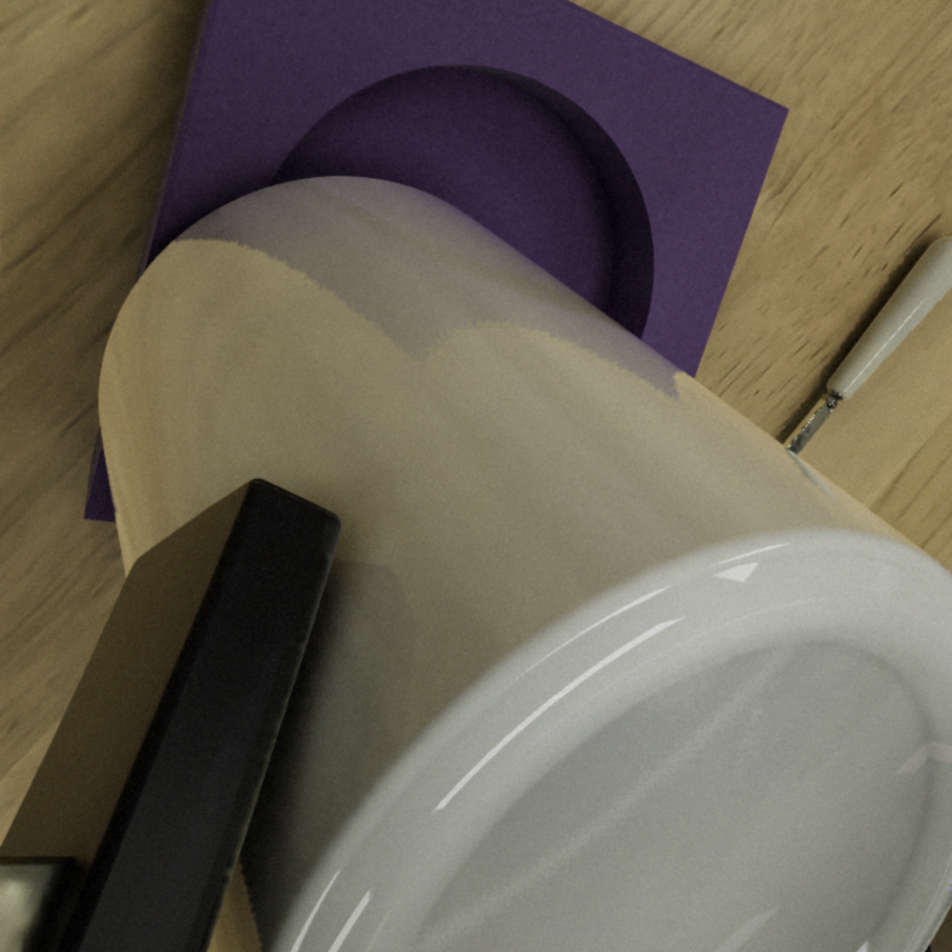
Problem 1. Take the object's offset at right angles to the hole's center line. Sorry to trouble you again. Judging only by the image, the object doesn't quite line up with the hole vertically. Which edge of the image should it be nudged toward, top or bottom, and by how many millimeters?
Top, 18.0 mm

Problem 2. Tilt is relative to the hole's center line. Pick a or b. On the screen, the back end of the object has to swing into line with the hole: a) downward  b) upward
b

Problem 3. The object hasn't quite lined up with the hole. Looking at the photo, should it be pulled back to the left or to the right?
It should be pulled back to the right.

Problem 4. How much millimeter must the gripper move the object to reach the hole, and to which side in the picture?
27.1 mm to the right

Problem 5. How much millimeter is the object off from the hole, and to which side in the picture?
27.1 mm to the left
